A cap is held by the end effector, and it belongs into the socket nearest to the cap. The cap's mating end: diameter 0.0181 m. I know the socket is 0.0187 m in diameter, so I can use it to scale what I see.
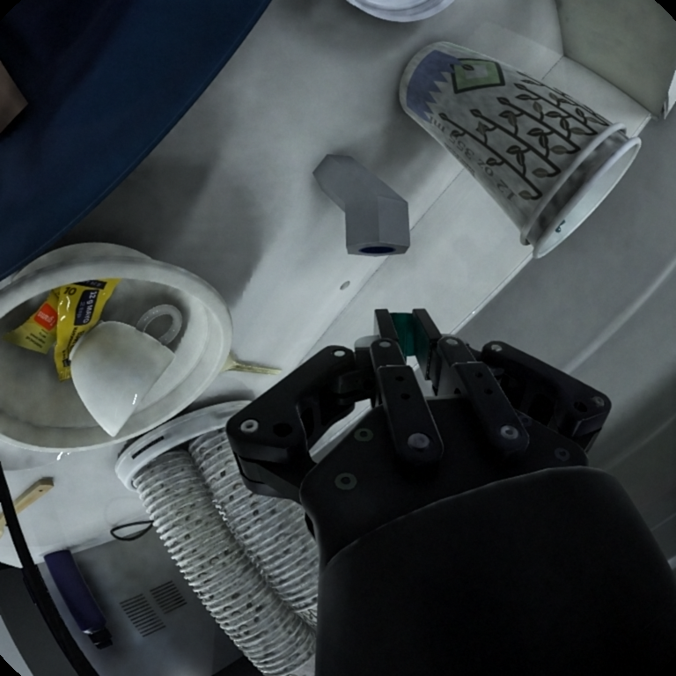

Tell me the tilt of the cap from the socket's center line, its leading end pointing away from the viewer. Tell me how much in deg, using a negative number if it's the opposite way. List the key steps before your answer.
If it were straight, the cap would be seen about 89° from end-on
It's seen about 88° from end-on
Its rear end leans 89 - 88 = 1° toward the viewer, so its leading end points away from the viewer
Answer: 1
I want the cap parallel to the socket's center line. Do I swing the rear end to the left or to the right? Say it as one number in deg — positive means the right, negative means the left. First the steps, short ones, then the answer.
Leading end at (399, 313)
10 mm back along its center line: (399, 331)
If it were straight, that would be at (400, 331)
The difference has a component of 0.5 px to the left
At about 1.83 px/mm, that's 0.5 / 1.83 = 0.3 mm
Its rear end leans asin(0.3 / 10) = 2° that way, so its leading end points to the right
Answer: 2
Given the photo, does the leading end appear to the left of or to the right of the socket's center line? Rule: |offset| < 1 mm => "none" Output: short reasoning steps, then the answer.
Leading end at (399, 313), socket at (377, 250)
Gap along the axis ≈ 35.5 mm
Pushed straight in, it lands at (398, 248)
Its miss has a component of 20.7 px to the right
Scale that way ≈ 1.8 px/mm
Offset = 20.7 / 1.8 = 11.5 mm
Answer: Right
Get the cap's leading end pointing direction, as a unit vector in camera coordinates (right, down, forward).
[0.01, -1.00, -0.04]
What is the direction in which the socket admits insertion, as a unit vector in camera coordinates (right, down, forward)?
[-0.02, -1.00, -0.06]
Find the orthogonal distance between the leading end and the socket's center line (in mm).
11.9 mm
